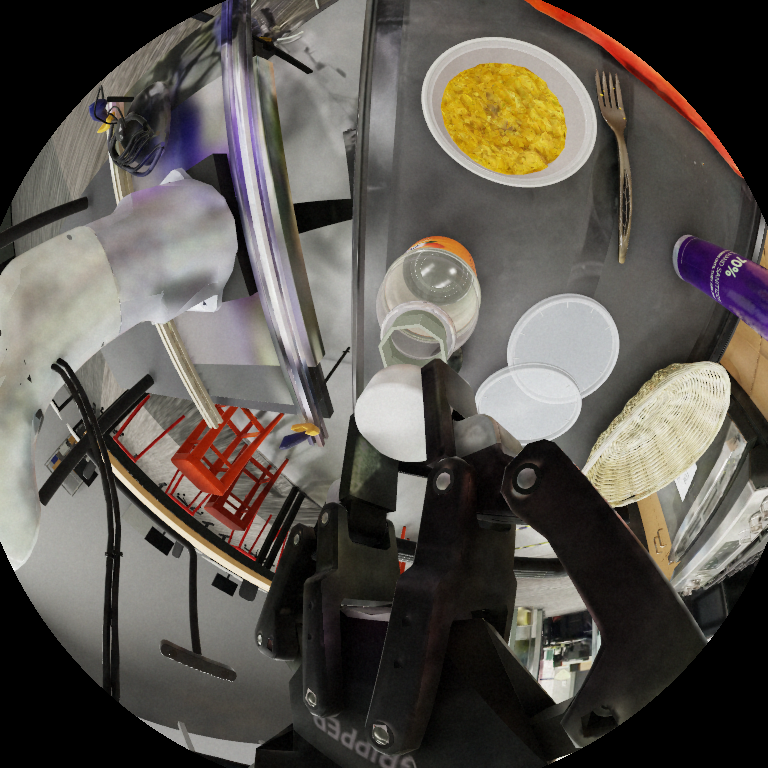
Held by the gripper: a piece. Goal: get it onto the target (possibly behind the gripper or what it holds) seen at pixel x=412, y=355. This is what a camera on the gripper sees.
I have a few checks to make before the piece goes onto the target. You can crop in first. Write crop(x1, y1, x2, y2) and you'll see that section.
crop(300, 280, 480, 460)
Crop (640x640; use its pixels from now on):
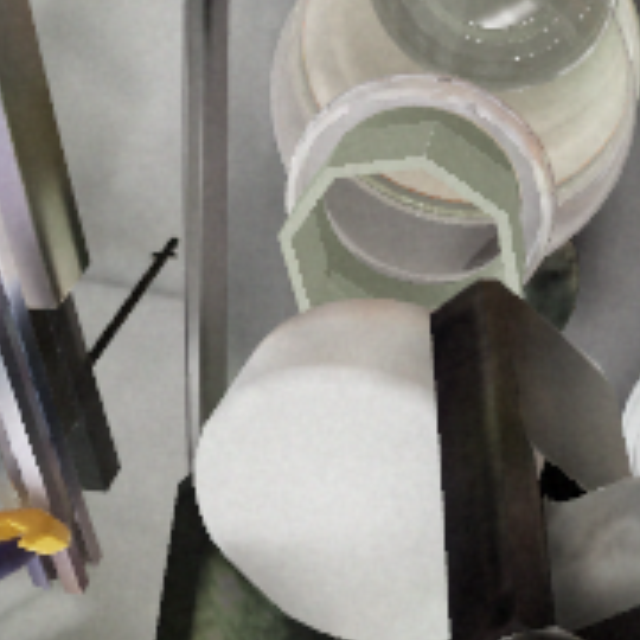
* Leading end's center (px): (392, 443)
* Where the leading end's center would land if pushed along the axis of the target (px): (420, 334)
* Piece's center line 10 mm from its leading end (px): (364, 500)
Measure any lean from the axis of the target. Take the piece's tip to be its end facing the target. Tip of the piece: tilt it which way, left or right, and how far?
6° to the left
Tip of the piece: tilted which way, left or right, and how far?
6° to the right
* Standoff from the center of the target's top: 20.3 mm
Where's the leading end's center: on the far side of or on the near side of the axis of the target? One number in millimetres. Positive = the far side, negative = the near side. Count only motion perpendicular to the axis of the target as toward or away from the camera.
8.4
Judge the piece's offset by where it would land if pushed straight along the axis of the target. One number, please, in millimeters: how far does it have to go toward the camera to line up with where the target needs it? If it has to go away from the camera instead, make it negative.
+8.4 mm
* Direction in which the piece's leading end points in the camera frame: [0.34, -0.50, 0.80]
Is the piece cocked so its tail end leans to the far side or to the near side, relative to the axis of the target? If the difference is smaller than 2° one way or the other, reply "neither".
Near side
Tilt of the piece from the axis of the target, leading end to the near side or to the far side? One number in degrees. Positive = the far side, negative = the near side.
4
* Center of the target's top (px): (399, 267)
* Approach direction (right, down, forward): [0.24, -0.59, 0.77]
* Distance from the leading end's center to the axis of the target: 9.6 mm
